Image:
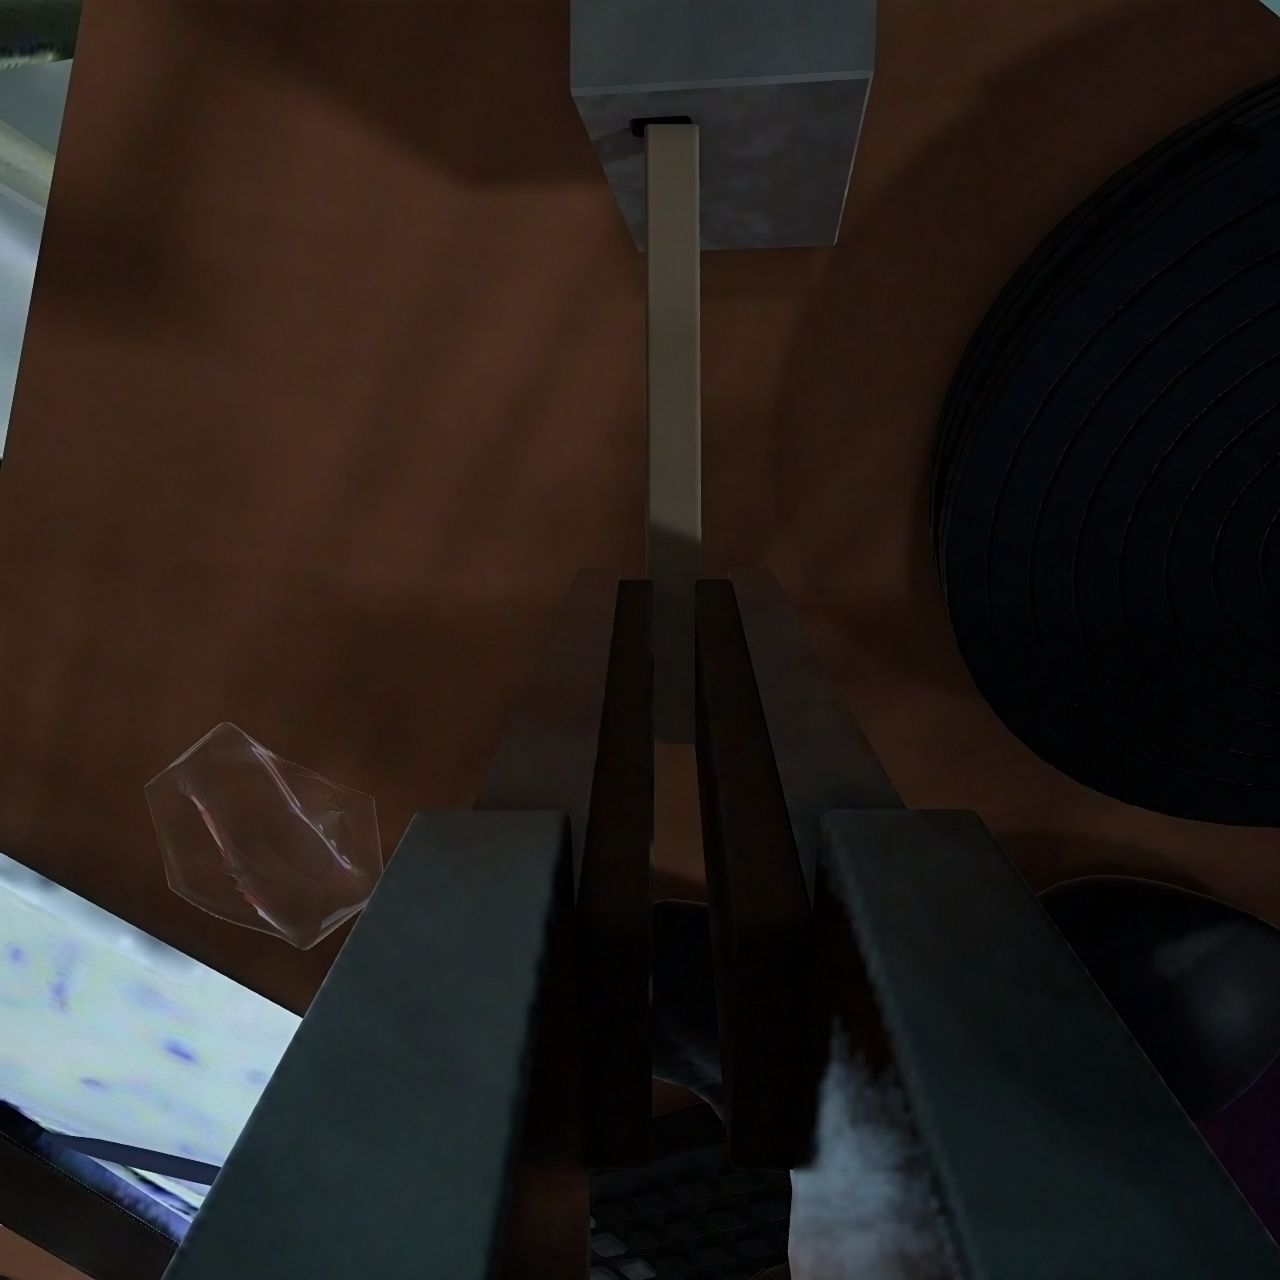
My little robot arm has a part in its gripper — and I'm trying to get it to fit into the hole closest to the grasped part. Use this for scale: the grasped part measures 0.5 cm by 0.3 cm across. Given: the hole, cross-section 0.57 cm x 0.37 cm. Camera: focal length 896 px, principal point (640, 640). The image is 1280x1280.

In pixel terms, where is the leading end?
(671, 133)
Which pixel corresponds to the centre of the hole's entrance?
(661, 126)
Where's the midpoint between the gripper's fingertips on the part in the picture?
(674, 654)
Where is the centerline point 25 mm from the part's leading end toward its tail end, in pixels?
(672, 400)
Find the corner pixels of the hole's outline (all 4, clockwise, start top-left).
(627, 118), (690, 115), (693, 134), (633, 137)
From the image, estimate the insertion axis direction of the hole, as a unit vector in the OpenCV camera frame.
[0.01, -1.00, -0.10]
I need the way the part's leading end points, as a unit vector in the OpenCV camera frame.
[0.00, -1.00, 0.03]
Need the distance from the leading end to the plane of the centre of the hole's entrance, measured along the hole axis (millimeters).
0.5
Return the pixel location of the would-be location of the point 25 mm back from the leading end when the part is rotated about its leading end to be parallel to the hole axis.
(667, 408)
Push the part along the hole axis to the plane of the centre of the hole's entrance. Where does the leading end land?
(671, 127)
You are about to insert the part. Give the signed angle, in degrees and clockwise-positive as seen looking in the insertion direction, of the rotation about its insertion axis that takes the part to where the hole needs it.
-8.1°
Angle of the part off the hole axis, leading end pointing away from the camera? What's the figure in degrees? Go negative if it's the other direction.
7.1
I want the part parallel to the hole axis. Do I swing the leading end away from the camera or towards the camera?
Towards
